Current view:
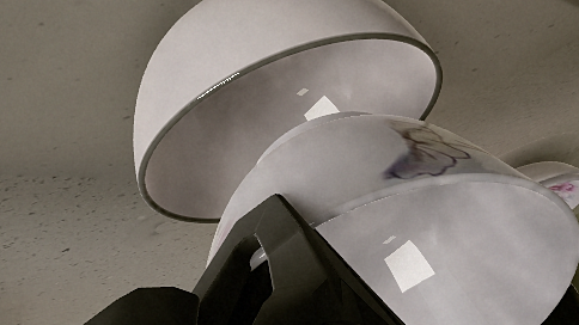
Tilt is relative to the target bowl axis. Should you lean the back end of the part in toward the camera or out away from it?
away

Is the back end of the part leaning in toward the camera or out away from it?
toward

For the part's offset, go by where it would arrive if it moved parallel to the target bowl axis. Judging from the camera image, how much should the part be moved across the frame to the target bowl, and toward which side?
5.0 mm toward the left

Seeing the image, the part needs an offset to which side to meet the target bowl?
The left

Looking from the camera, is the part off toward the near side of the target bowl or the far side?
Far side
